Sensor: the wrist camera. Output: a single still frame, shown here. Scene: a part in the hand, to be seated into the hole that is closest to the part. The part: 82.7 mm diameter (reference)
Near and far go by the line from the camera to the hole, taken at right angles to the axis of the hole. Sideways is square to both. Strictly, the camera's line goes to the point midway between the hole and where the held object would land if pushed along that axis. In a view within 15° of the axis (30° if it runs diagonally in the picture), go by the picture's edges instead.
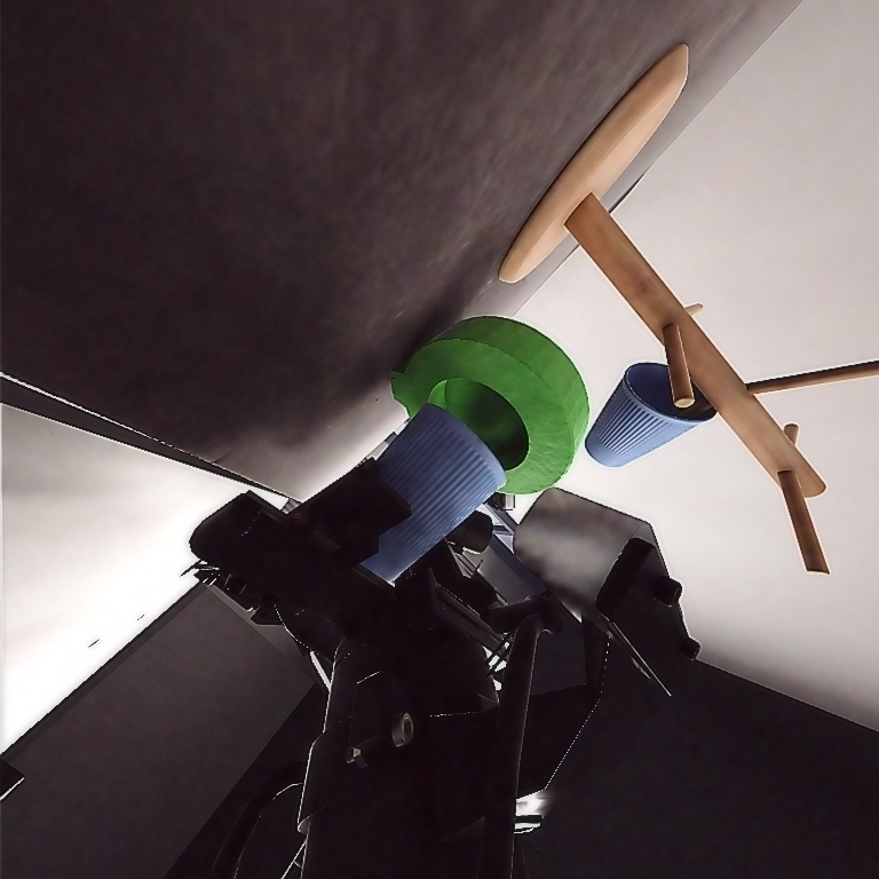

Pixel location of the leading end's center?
[462, 445]

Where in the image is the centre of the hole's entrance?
[473, 429]

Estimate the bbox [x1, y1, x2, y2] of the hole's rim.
[427, 378, 528, 471]

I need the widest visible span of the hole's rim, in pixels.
115

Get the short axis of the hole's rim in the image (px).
74

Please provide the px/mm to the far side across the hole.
0.8

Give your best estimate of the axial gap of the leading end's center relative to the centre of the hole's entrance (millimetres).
19

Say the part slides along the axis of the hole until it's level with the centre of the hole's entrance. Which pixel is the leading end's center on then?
[474, 429]

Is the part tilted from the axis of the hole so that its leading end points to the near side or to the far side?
near side

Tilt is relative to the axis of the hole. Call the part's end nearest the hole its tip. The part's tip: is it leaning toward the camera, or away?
toward

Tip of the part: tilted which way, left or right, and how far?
4° to the right
